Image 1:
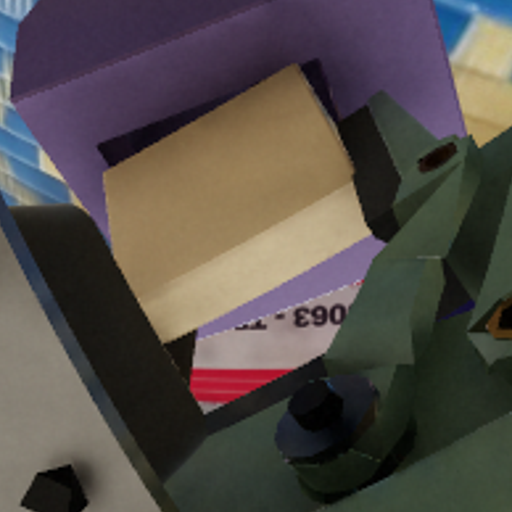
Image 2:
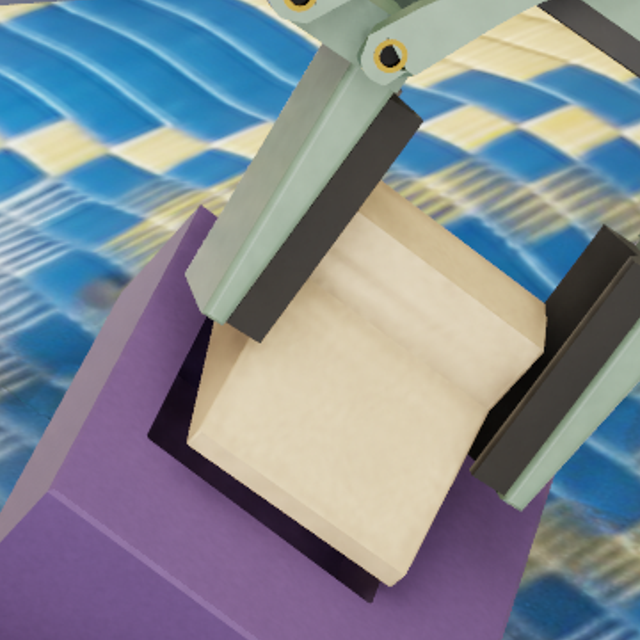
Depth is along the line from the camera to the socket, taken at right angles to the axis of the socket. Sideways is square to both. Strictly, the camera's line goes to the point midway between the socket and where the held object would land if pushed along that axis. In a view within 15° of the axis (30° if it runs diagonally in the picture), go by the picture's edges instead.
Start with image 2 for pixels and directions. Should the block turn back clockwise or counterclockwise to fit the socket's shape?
clockwise
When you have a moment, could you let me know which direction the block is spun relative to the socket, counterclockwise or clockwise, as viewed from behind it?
Counterclockwise
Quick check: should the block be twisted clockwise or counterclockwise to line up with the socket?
clockwise
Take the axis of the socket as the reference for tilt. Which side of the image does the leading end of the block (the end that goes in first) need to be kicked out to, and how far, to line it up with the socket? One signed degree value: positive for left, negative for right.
-3.0°
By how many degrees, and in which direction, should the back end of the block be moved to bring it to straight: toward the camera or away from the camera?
3.4°, toward the camera
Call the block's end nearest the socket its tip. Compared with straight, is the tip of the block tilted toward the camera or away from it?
The tip is tilted 3.4° toward the camera.
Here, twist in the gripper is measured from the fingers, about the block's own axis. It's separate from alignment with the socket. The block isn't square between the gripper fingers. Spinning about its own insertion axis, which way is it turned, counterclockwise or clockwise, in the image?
clockwise
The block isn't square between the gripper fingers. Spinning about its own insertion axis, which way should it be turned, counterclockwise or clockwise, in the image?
counterclockwise
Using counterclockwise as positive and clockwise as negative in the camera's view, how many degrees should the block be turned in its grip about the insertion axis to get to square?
+3.8°
